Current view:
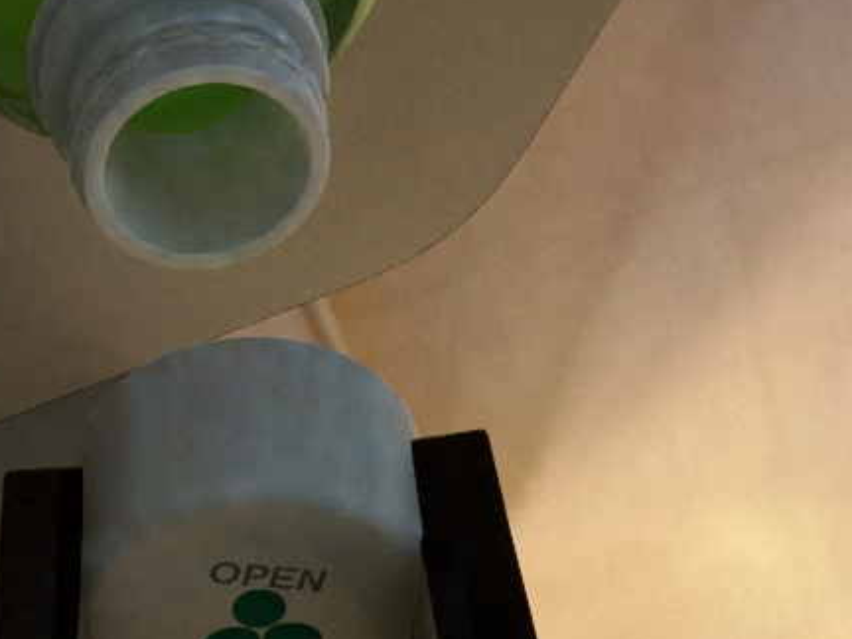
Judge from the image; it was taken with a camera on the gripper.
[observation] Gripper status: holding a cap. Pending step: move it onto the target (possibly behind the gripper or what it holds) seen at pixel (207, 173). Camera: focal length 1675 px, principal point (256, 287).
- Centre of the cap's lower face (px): (247, 453)
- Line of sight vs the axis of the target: 37 deg
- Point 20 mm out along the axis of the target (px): (240, 303)
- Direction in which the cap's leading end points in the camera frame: [-0.06, -0.67, 0.74]
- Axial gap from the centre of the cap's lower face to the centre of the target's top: 31 mm
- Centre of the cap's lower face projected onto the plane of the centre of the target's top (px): (196, 235)
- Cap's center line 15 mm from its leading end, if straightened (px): (278, 585)

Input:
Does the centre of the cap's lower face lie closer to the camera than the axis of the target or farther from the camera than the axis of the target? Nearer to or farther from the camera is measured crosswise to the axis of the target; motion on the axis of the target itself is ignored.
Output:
Farther

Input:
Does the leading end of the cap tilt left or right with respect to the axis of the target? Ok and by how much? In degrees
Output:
Right, 7 deg

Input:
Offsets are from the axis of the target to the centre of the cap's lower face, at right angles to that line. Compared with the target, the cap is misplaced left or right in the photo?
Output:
Left

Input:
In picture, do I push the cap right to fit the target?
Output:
Yes
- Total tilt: 7 deg
